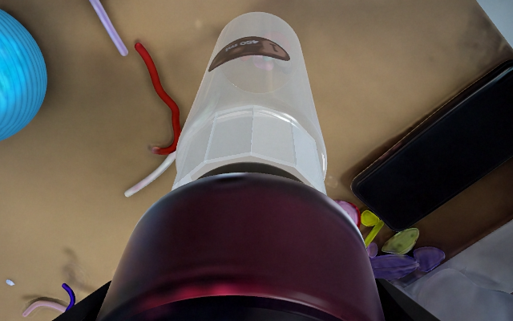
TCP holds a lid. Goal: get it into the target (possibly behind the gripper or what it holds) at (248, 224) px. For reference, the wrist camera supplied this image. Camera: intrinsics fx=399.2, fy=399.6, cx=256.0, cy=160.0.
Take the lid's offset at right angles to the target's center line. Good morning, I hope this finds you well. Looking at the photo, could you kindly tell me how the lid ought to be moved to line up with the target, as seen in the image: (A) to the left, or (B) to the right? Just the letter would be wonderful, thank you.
A

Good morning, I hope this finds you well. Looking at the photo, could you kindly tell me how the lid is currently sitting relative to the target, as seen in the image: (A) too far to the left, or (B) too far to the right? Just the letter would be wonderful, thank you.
B

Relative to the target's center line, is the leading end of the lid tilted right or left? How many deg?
0 degrees

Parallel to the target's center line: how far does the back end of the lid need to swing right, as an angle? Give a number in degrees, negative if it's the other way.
0

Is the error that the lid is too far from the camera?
No

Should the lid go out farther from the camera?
Yes
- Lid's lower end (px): (250, 215)
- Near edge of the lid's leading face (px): (253, 158)
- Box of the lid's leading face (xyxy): [183, 159, 317, 263]
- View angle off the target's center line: 41 degrees
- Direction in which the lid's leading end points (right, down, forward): [0.02, -0.52, 0.85]
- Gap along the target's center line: 6 mm
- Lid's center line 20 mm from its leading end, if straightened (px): (248, 258)
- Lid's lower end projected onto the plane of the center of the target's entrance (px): (250, 205)
